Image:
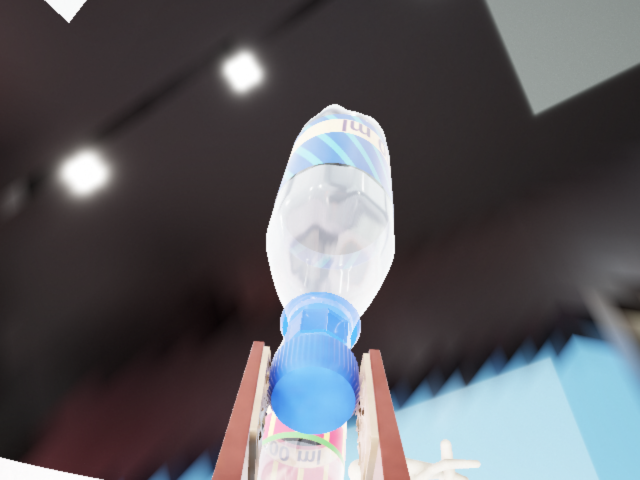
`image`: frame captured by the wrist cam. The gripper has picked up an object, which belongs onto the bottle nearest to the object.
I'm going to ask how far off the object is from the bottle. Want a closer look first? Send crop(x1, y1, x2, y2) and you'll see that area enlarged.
crop(250, 280, 400, 430)
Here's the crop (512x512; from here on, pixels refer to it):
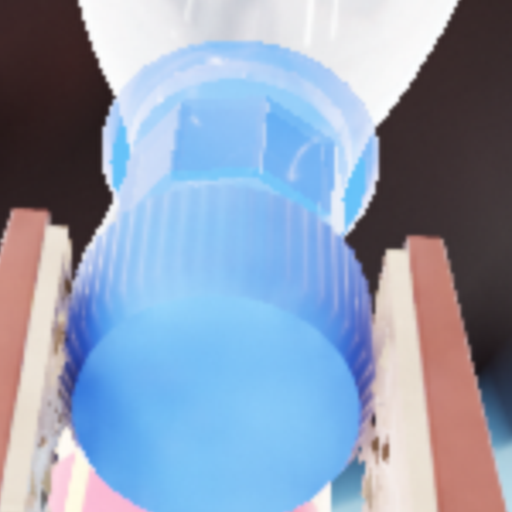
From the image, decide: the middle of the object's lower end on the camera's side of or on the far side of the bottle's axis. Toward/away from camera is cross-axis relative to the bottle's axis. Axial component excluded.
Camera's side
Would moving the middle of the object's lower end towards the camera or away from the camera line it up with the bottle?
Away
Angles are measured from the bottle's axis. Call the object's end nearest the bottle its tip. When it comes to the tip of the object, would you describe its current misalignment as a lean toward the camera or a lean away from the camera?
Away
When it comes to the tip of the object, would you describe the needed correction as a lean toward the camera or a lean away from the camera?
Toward
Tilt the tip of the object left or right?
Right
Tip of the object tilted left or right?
Left
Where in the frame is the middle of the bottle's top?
(228, 254)
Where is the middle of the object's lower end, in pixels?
(220, 311)
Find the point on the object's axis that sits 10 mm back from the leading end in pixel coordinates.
(217, 373)
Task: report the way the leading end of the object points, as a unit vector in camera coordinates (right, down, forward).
[0.02, -0.40, 0.92]
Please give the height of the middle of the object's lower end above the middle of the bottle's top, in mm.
12.0
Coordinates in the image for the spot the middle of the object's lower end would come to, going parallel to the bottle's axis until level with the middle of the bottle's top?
(229, 232)
